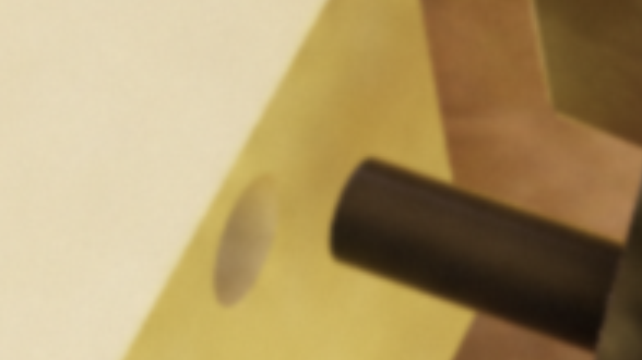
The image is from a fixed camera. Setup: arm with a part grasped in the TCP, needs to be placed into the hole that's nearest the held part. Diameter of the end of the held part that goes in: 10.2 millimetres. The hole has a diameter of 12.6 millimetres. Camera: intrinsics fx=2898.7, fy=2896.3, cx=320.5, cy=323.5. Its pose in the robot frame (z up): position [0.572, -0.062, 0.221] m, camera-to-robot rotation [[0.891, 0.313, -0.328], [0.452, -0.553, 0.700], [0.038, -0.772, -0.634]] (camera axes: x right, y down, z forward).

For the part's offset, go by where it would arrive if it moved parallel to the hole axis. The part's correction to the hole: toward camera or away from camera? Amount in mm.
Toward camera, 1 mm.
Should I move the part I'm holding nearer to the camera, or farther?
I should move it nearer.
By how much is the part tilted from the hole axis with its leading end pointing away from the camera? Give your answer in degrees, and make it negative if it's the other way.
-2
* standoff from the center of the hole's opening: 8 mm
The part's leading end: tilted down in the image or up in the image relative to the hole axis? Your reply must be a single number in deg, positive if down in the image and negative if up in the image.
-1
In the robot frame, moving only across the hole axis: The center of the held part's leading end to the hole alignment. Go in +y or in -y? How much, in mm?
5 mm -y
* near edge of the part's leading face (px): [334, 201]
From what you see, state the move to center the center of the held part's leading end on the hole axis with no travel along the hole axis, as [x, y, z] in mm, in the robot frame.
[0.0, -4.8, -3.5]
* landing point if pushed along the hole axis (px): [273, 181]
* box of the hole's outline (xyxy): [213, 173, 279, 307]
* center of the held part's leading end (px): [350, 207]
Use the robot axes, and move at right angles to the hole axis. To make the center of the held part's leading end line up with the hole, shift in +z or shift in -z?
-z
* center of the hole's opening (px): [247, 240]
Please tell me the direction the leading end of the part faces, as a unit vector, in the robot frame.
[-1.00, -0.02, 0.03]
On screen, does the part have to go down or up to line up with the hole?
Down
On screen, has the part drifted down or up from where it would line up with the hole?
Up
